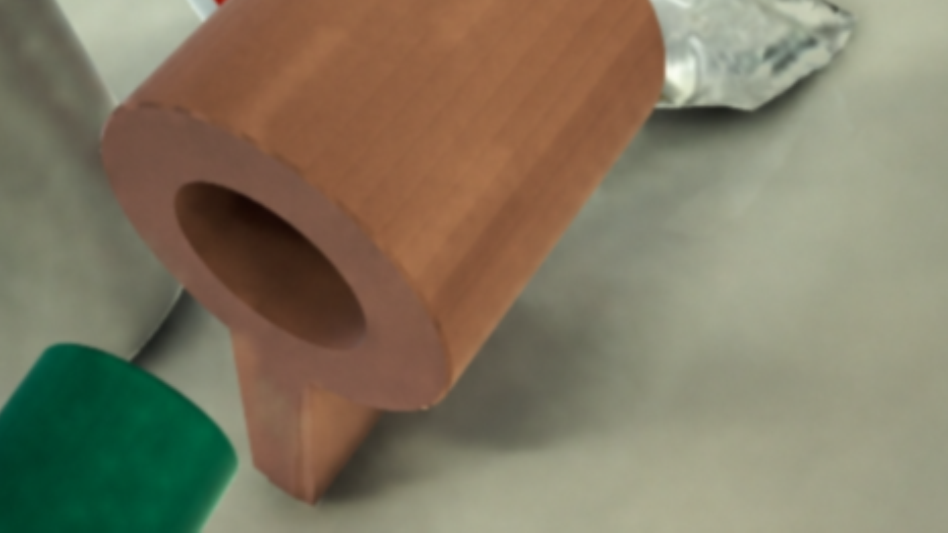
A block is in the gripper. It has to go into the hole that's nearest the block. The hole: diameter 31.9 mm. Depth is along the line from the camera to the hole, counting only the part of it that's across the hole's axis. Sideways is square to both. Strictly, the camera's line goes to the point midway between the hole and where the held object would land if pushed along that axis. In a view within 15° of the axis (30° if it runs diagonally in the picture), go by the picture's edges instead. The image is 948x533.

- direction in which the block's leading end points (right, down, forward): [0.43, -0.74, 0.52]

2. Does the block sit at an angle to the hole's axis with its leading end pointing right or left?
left
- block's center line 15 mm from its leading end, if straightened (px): (62, 503)
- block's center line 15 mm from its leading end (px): (75, 511)
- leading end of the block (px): (144, 408)
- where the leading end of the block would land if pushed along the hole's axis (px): (266, 265)
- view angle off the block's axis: 73.1°
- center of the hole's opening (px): (268, 268)
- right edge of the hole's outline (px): (359, 345)

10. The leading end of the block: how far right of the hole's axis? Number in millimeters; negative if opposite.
-0.5
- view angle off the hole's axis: 68.1°
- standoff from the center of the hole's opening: 25.1 mm
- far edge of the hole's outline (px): (241, 300)
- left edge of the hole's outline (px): (176, 191)
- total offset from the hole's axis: 0.5 mm
